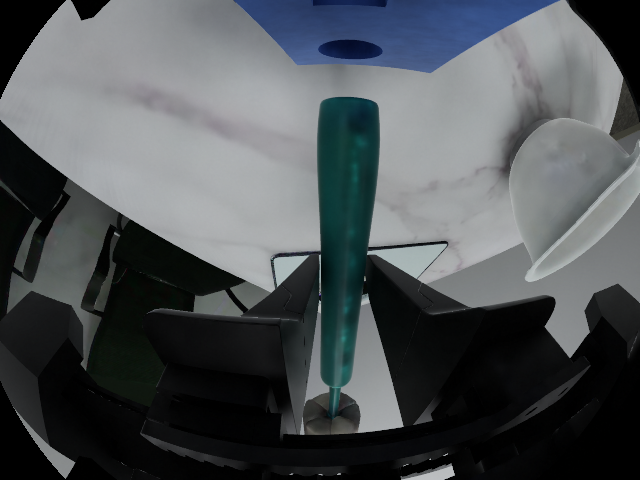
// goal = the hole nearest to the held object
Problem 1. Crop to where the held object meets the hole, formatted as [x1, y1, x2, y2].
[170, 0, 510, 340]
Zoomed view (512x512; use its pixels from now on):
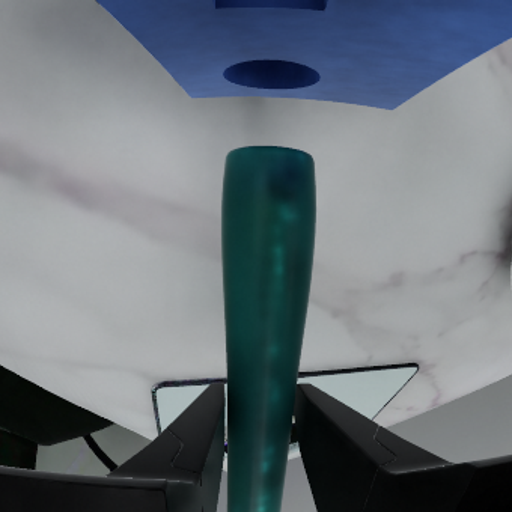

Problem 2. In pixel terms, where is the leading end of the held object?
x=269, y=152

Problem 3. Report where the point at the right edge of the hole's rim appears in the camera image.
x=320, y=79

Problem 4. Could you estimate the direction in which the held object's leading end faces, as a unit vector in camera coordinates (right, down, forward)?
[0.00, -0.93, -0.37]

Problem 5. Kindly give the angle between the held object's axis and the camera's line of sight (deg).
79°

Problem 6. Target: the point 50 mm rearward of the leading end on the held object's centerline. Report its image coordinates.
x=265, y=340

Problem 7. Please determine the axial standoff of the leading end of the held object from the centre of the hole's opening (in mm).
25.5 mm

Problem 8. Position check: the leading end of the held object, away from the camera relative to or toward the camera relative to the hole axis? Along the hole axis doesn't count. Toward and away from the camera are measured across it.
toward

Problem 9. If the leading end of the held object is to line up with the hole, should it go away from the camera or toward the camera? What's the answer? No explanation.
away

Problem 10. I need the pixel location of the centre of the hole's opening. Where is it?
x=271, y=76

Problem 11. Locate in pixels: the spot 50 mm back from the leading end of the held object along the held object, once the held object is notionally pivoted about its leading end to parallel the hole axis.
x=262, y=336

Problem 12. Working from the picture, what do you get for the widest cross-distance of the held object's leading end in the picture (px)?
87 px

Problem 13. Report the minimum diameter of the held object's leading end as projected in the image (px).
16 px

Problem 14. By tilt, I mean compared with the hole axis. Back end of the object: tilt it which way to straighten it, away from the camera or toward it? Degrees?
Away from the camera, 4°

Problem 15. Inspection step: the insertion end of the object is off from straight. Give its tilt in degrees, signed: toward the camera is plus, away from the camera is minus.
-4°

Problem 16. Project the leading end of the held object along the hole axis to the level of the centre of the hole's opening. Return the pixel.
x=270, y=61
